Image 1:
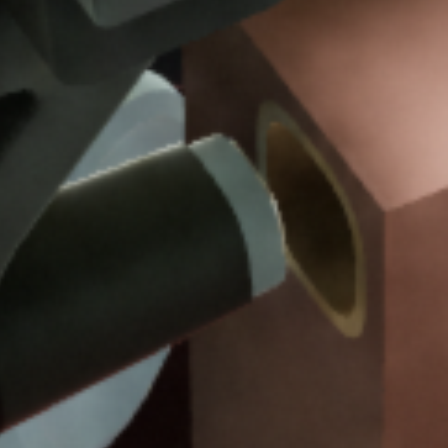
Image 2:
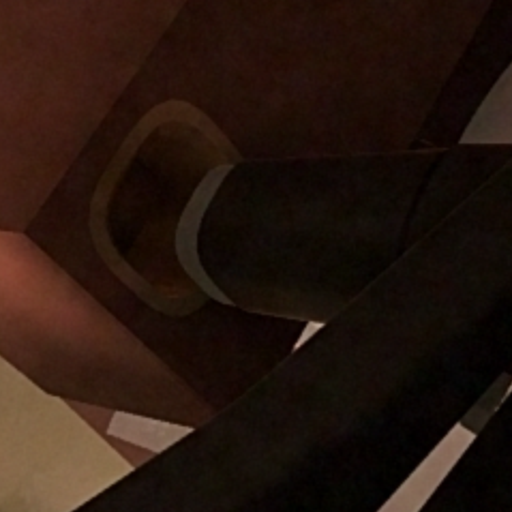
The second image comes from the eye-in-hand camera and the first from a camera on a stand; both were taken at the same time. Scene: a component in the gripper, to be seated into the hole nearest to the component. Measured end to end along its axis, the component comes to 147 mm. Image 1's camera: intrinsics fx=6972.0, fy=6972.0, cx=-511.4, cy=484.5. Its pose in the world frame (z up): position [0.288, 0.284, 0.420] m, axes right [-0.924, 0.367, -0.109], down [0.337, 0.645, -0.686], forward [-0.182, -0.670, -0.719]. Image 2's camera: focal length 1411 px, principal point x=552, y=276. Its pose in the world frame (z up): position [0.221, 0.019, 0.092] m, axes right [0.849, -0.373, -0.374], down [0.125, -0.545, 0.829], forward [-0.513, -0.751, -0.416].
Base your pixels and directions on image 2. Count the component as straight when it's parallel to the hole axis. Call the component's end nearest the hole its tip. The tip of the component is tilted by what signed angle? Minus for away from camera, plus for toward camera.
+3°
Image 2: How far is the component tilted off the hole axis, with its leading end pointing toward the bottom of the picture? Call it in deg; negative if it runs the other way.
3
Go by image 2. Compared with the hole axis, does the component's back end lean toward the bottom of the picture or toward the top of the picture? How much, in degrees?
Up, 3°
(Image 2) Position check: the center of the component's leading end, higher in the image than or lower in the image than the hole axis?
Lower
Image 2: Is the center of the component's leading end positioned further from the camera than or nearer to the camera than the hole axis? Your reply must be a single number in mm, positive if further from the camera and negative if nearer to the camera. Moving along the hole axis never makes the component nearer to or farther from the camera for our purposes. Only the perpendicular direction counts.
2.6
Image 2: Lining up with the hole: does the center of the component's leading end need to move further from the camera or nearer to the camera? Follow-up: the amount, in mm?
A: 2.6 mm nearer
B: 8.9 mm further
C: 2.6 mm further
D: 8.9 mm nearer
A
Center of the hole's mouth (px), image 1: x=310, y=219
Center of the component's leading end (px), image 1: x=256, y=205
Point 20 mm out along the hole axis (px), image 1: x=74, y=313
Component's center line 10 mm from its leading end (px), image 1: x=138, y=257
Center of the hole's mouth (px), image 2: x=178, y=209
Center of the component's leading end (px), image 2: x=221, y=234
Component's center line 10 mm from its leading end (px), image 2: x=308, y=239
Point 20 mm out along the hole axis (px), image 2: x=349, y=228
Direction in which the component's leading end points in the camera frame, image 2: [-0.87, -0.06, 0.50]
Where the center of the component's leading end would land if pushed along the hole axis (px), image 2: x=198, y=231
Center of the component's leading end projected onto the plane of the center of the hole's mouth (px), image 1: x=290, y=192
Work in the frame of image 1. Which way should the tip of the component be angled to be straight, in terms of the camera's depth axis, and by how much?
Away from the camera, 4°
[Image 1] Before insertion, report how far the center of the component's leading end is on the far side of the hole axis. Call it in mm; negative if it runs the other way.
1.9
